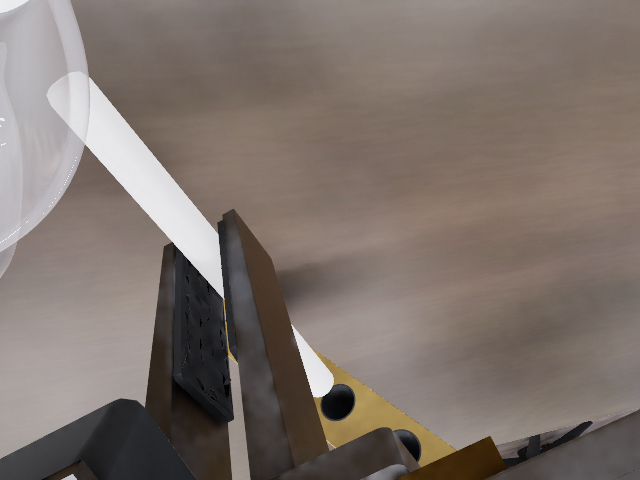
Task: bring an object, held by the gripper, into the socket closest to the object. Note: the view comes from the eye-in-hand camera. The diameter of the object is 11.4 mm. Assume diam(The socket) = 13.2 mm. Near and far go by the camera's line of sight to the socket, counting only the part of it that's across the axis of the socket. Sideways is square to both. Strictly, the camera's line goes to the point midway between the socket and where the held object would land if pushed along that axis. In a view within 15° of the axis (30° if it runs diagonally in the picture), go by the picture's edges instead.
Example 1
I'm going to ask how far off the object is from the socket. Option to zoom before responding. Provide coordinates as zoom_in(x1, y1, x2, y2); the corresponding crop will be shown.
zoom_in(270, 350, 380, 460)
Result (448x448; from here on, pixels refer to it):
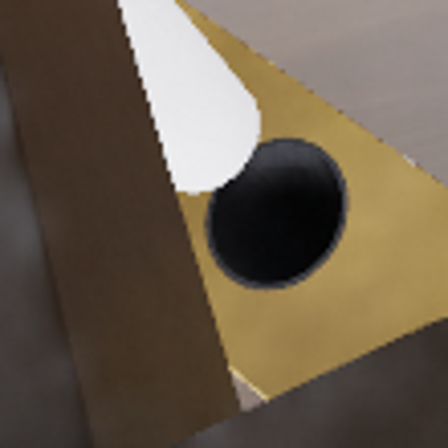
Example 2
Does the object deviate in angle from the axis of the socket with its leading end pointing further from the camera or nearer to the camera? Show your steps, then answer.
Leading end at [207, 140]
10 mm back along its center line: [160, 84]
If it were straight, that would be at [161, 97]
The difference has a component of 10.4 px further from the camera
At about 9.12 px/mm, that's 10.4 / 9.12 = 1.1 mm
Its tail end leans asin(1.1 / 10) = 6° that way, so its leading end points nearer to the camera
Answer: Nearer
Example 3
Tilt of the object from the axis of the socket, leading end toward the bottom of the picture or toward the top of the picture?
Down
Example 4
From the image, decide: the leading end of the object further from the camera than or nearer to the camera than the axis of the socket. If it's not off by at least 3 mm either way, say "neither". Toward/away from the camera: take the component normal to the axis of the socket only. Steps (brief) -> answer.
Leading end at [207, 140], socket at [275, 212]
Gap along the axis ≈ 5.9 mm
Pushed straight in, it lands at [233, 164]
Its miss has a component of 63.6 px further from the camera
Scale that way ≈ 9.21 px/mm
Offset = 63.6 / 9.21 = 6.9 mm
Answer: Further
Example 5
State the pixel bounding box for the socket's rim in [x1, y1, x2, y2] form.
[210, 144, 342, 283]
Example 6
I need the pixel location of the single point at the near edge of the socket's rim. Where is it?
[322, 256]
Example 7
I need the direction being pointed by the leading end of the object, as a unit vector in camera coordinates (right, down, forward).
[0.43, 0.67, 0.60]
